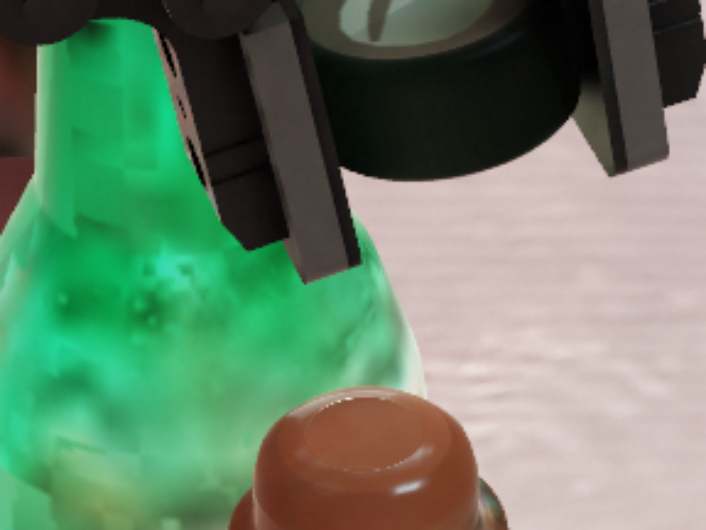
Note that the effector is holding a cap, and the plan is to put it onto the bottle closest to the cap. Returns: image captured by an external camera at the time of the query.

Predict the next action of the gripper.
Swing the cap's top 10 degrees right and 3 degrees closer to the camera, pivoting on its lower end. Move the cap 11 mm left and 10 mm closer to the camera. Then push it straight on.
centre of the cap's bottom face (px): x=447, y=116
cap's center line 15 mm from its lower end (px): x=421, y=2
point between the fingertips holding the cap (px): x=453, y=134
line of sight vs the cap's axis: 59 degrees
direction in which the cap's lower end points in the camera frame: [0.17, 0.78, 0.60]
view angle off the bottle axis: 52 degrees
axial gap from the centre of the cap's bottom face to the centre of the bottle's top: 36 mm
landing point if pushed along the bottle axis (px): x=454, y=376
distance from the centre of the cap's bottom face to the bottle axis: 15 mm
